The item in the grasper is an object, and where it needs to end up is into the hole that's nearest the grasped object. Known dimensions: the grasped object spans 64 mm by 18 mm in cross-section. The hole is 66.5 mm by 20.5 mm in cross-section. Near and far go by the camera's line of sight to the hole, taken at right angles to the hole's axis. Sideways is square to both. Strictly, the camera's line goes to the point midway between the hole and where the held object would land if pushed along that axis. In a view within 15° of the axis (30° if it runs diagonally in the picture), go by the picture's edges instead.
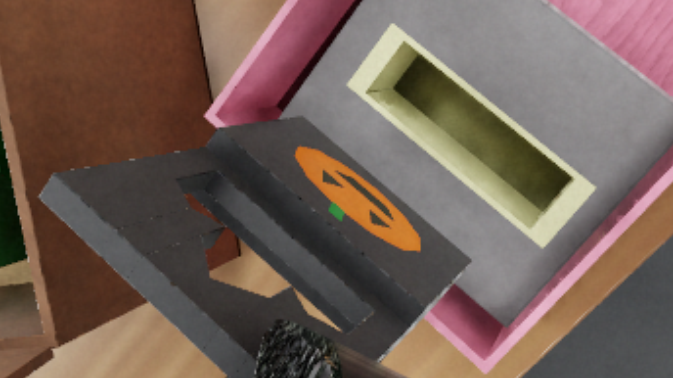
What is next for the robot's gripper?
Shift the object 6.0 mm toward the top of the picture and 29.5 mm nearer to the camera. Then guide it straight in.
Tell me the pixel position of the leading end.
(367, 209)
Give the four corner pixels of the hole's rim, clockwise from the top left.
(404, 40), (575, 179), (530, 230), (365, 92)
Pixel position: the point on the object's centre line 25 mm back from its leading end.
(337, 224)
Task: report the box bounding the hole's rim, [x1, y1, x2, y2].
[365, 40, 575, 230]
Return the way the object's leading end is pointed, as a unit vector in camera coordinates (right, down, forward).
[0.34, -0.12, 0.93]
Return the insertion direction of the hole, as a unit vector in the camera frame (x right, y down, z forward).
[0.33, -0.14, 0.93]
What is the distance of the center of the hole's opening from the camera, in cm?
27.3 cm
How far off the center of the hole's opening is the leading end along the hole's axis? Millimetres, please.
Can't tell exactly when looking along the axis: about 17 to 46 mm. A look from the side would help.
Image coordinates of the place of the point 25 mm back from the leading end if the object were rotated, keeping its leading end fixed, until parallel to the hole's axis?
(338, 226)
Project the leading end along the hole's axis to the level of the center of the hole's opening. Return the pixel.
(394, 194)
